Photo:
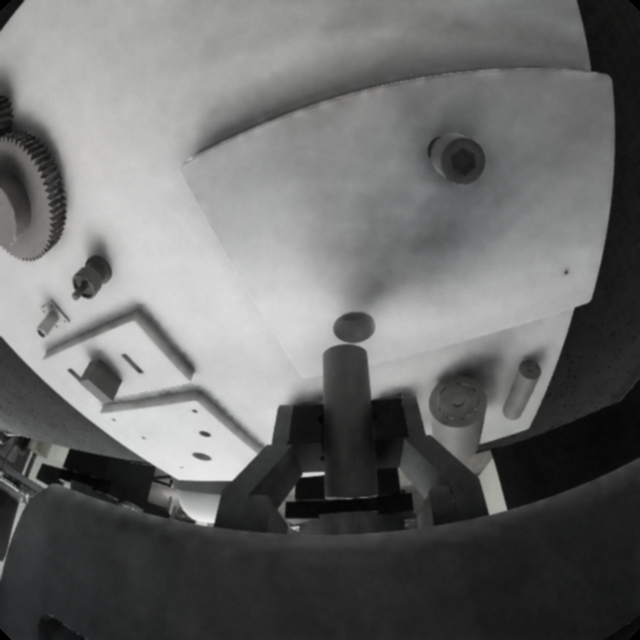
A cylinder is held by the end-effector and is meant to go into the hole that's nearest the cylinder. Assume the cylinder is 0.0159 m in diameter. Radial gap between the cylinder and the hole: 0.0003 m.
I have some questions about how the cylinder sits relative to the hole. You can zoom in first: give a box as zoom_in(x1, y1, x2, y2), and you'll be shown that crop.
zoom_in(160, 280, 450, 570)
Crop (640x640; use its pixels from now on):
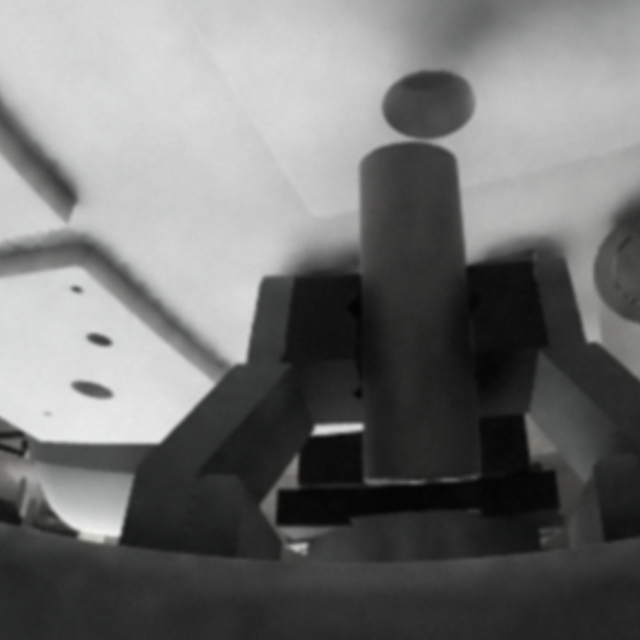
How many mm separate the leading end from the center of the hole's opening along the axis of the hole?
15.4 mm
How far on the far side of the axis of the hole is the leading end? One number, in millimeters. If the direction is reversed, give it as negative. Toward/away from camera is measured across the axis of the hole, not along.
-2.3
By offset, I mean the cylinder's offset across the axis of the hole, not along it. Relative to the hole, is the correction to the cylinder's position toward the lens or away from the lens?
Away from the lens
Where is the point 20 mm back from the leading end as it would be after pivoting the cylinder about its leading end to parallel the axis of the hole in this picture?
(414, 268)
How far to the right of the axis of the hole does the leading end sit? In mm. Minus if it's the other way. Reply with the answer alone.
-4.6
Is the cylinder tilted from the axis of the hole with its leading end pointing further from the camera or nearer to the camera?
Nearer
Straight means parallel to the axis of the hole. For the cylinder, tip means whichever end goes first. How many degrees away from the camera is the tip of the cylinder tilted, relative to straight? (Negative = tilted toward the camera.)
-14°
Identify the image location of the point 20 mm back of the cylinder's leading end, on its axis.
(414, 283)
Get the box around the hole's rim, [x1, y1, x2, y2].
[383, 71, 475, 138]
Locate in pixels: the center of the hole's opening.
(429, 106)
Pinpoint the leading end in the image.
(407, 164)
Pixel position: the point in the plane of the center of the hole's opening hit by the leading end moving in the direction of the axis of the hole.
(403, 99)
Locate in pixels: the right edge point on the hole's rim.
(476, 101)
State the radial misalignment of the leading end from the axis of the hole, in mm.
5.1 mm
